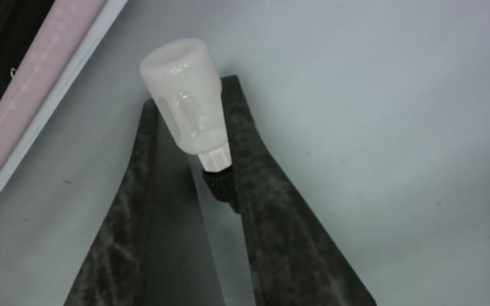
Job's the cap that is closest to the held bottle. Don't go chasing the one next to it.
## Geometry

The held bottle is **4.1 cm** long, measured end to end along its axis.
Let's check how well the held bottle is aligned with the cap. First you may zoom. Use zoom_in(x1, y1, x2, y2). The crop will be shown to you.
zoom_in(90, 30, 310, 250)
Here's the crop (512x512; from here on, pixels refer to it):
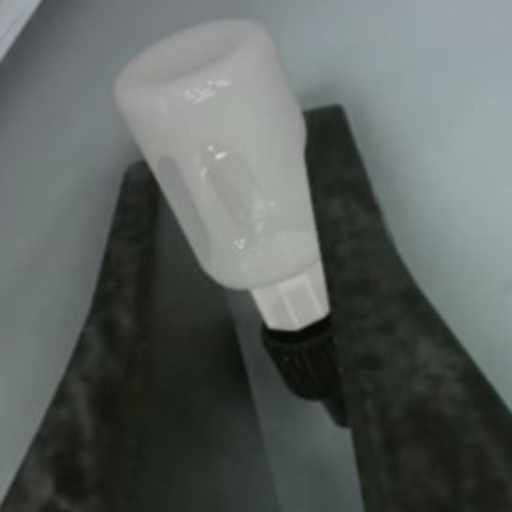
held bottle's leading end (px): (299, 303)
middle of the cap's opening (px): (305, 314)
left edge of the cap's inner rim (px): (265, 333)
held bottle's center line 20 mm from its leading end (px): (250, 194)
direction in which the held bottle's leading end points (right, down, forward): [0.29, 0.75, 0.59]
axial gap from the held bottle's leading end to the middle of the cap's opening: 7 mm
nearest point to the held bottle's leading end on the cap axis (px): (290, 283)
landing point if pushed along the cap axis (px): (314, 335)
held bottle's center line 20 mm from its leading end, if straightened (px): (247, 192)
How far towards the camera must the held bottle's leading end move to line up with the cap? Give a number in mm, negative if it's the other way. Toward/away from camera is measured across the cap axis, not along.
-6
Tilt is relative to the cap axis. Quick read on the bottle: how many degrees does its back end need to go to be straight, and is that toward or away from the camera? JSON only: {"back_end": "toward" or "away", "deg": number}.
{"back_end": "away", "deg": 3}
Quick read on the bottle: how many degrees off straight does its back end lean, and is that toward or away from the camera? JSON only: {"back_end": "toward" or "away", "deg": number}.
{"back_end": "toward", "deg": 3}
